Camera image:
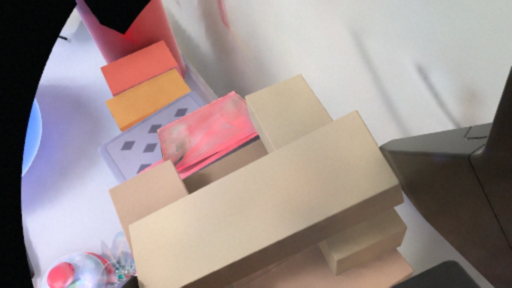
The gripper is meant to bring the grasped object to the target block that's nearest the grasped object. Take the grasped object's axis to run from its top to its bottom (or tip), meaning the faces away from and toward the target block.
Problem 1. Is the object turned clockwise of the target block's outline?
Yes.
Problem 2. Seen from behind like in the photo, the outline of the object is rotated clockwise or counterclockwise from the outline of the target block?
clockwise
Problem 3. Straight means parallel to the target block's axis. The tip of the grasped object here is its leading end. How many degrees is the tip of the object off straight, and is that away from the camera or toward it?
4°, away from the camera
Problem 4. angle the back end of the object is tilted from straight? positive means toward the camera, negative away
+4°
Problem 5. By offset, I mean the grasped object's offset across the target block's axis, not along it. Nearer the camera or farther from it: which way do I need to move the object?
Farther from it.
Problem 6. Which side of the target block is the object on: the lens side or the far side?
the lens side
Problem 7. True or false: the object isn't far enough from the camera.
True
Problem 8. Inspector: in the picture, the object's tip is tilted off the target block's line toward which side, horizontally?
Right
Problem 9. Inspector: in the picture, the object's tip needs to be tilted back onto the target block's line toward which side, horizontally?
Left
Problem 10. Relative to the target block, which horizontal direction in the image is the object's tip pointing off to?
Right
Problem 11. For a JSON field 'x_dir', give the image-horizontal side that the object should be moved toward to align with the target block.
left
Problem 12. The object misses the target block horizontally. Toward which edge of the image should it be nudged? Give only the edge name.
left
